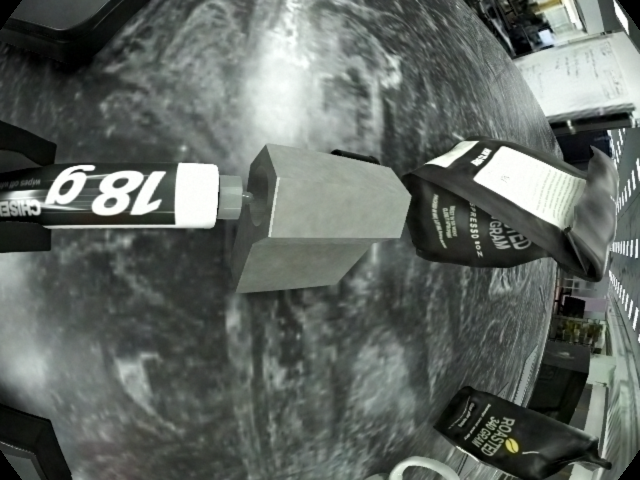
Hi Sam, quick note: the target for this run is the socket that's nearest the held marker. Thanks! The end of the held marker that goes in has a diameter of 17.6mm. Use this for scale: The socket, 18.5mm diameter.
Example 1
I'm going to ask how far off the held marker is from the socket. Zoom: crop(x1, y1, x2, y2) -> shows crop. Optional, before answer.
crop(10, 70, 310, 370)
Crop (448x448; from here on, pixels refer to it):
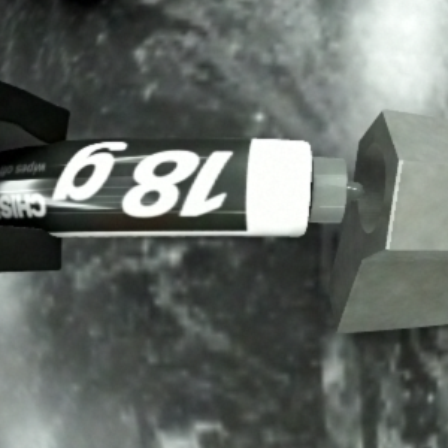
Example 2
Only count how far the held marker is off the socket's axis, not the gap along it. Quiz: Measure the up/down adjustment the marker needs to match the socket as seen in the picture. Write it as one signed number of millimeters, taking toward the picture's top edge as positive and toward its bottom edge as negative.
+0.8 mm
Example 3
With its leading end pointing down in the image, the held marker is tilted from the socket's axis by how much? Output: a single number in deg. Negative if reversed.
-1
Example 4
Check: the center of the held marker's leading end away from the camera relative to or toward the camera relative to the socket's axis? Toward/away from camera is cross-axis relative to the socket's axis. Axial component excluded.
Toward
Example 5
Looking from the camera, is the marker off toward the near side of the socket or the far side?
Near side
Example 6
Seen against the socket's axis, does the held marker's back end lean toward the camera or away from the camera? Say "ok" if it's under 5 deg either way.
ok
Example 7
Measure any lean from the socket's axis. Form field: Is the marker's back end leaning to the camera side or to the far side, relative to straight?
The back end leans 3° to the far side.
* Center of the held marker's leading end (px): [363, 191]
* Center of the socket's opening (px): [370, 187]
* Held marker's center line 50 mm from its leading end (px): [109, 188]
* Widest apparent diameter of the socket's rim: 90 px
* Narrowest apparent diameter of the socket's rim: 27 px
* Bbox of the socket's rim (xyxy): [357, 143, 385, 233]
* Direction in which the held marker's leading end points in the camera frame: [0.88, 0.00, 0.47]
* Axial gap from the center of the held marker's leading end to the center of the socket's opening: 2.6 mm
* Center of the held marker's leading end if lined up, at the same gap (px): [358, 187]
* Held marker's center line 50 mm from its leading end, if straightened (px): [105, 185]
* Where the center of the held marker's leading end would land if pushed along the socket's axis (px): [375, 192]
